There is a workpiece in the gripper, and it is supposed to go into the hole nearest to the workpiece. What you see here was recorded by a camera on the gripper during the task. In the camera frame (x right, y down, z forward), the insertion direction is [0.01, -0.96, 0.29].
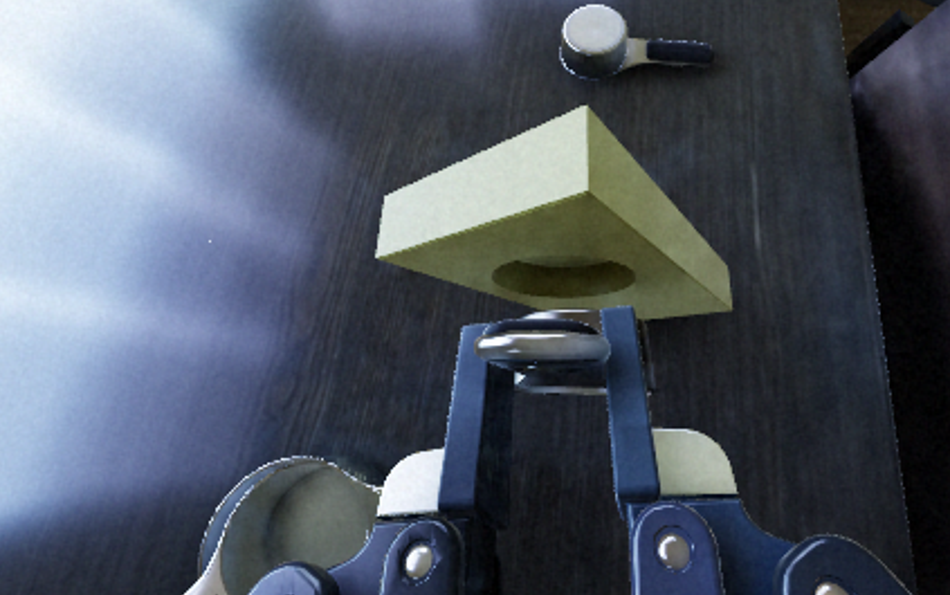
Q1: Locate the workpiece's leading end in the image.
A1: (576, 323)

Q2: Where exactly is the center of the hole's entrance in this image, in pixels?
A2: (563, 280)

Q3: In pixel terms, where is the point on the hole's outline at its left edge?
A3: (492, 280)

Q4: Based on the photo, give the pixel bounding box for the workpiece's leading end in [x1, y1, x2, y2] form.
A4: [508, 306, 645, 335]

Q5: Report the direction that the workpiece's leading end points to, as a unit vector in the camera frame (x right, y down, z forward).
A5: [0.02, -0.95, 0.31]

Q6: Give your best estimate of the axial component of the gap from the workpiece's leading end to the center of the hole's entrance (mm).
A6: 20.0

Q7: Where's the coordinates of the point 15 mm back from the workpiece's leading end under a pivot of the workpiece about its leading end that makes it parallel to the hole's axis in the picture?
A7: (576, 359)

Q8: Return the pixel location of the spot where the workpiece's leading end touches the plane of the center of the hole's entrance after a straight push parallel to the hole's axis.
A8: (576, 278)
